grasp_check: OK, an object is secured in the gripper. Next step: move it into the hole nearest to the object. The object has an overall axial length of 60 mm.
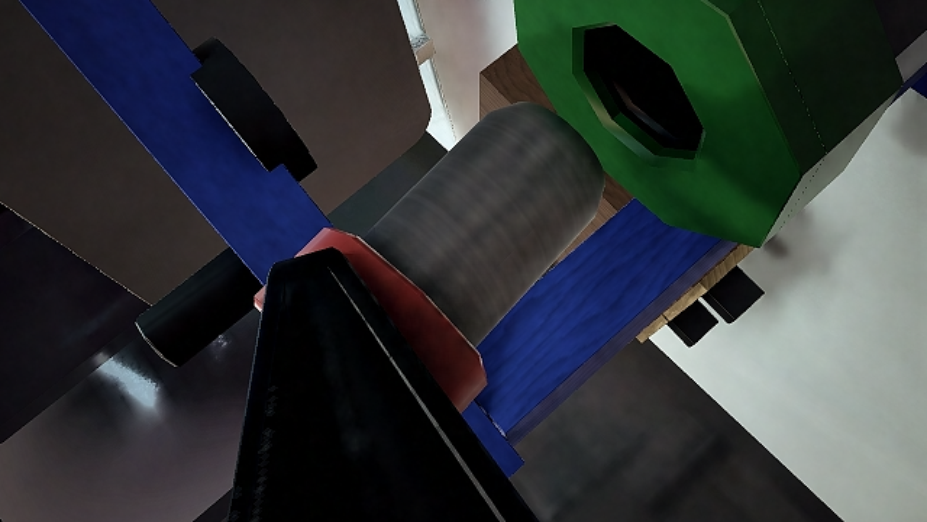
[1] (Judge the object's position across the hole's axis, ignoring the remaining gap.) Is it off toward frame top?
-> Yes

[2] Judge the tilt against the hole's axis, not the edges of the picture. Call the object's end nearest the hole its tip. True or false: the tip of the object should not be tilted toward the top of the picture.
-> True

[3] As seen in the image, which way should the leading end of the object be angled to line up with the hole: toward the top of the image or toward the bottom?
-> bottom

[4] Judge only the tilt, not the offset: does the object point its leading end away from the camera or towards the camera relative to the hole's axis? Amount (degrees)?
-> away, 3.2°

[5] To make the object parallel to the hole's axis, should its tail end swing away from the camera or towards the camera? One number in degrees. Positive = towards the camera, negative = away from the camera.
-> -3.2
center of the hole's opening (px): [633, 100]
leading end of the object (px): [557, 148]
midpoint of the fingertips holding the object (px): [348, 308]
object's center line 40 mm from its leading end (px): [393, 320]
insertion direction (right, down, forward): [0.76, -0.63, 0.17]
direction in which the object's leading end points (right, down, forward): [0.67, -0.71, 0.22]
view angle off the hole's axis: 62.5°
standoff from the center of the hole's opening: 16.1 mm
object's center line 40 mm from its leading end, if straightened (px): [373, 300]
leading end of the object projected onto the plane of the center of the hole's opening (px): [625, 92]
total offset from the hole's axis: 2.0 mm
